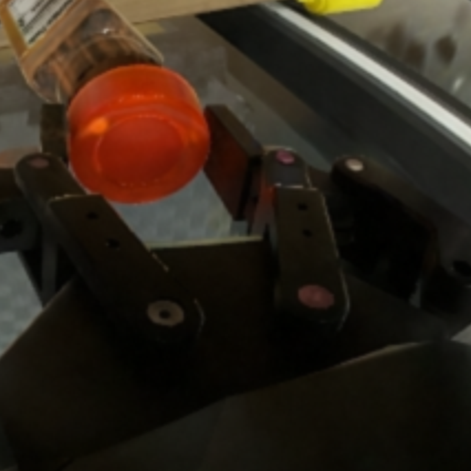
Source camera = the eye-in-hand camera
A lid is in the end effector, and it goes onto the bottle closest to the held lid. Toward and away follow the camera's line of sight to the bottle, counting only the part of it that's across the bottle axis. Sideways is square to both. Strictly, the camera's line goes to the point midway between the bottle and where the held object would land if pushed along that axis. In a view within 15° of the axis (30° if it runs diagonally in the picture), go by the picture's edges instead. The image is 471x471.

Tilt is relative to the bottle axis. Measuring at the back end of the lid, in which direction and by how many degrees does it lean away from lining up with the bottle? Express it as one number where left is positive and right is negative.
+13°
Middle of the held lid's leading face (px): (133, 123)
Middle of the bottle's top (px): (119, 101)
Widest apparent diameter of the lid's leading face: 136 px
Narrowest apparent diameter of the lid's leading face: 108 px
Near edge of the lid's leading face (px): (99, 74)
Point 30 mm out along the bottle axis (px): (153, 149)
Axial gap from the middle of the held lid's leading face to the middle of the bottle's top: 14 mm
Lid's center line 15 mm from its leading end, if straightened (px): (152, 149)
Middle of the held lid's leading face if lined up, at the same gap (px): (134, 122)
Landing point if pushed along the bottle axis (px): (118, 102)
